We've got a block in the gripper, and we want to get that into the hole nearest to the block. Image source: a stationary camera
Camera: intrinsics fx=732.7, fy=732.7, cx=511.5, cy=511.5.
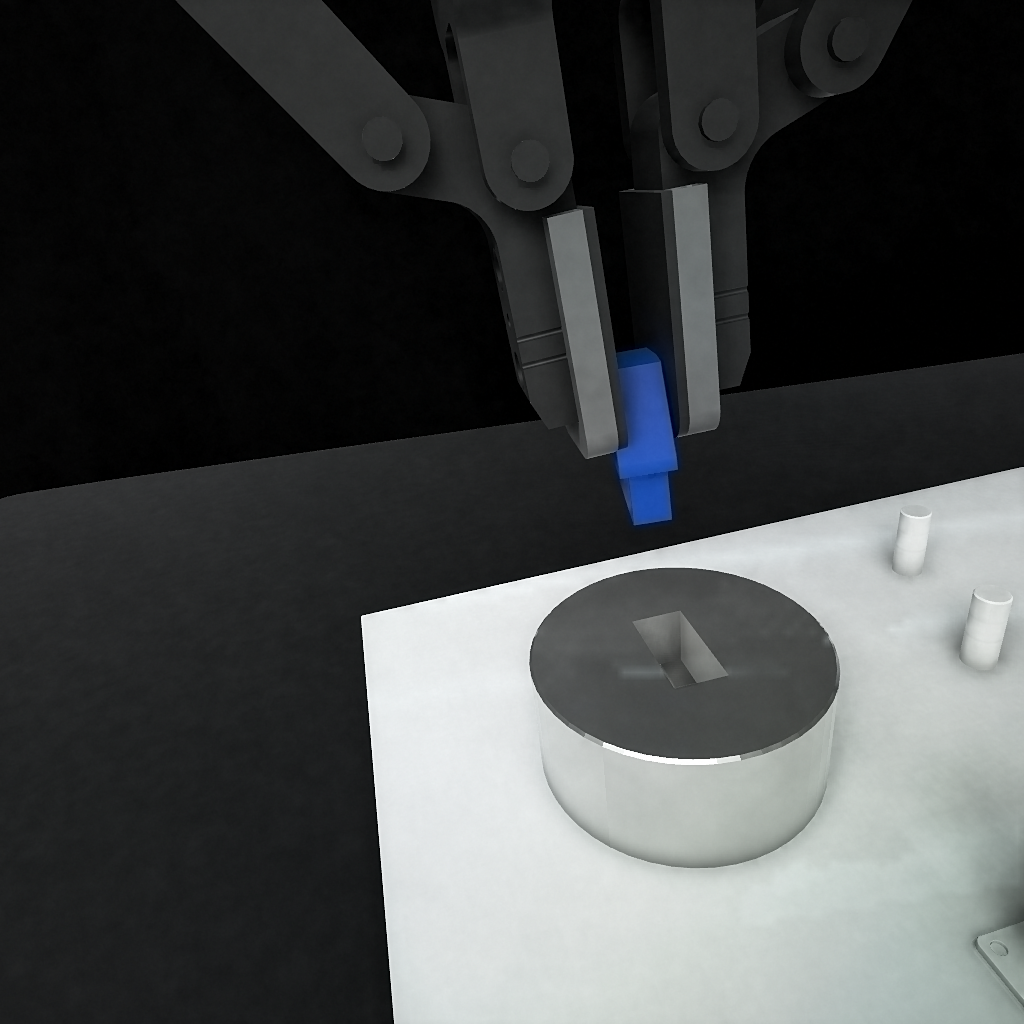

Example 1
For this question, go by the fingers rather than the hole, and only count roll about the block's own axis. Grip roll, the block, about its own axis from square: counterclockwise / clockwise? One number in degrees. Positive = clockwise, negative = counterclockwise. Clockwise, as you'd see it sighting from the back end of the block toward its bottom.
+8
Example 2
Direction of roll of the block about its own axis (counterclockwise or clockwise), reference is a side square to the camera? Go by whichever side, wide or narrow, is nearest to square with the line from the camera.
counterclockwise
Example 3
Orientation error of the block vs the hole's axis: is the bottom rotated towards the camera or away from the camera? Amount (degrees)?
towards, 1°
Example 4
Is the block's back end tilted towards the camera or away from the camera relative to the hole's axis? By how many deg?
away, 1°
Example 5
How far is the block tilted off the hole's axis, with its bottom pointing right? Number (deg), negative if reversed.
+4
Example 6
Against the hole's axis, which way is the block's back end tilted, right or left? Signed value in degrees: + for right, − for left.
-4
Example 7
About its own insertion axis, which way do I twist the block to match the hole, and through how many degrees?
Counterclockwise, through 12 degrees.
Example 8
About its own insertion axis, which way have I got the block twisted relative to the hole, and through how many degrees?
Clockwise, through 12 degrees.
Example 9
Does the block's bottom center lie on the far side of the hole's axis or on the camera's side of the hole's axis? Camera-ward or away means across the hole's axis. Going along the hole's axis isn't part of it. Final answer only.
camera's side
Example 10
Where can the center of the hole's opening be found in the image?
[677, 646]
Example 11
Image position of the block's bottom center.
[644, 499]
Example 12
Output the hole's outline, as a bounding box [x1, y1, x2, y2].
[632, 610, 728, 688]
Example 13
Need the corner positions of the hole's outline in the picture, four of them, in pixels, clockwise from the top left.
[632, 621], [680, 610], [728, 675], [674, 688]
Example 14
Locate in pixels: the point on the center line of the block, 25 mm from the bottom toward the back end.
[629, 364]
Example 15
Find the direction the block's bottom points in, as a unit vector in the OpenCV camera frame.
[0.18, 0.88, 0.44]
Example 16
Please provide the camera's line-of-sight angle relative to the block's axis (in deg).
63°
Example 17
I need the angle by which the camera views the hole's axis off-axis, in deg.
51°
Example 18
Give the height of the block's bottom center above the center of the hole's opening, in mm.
35 mm
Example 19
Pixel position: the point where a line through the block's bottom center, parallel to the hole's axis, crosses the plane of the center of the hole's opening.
[649, 652]
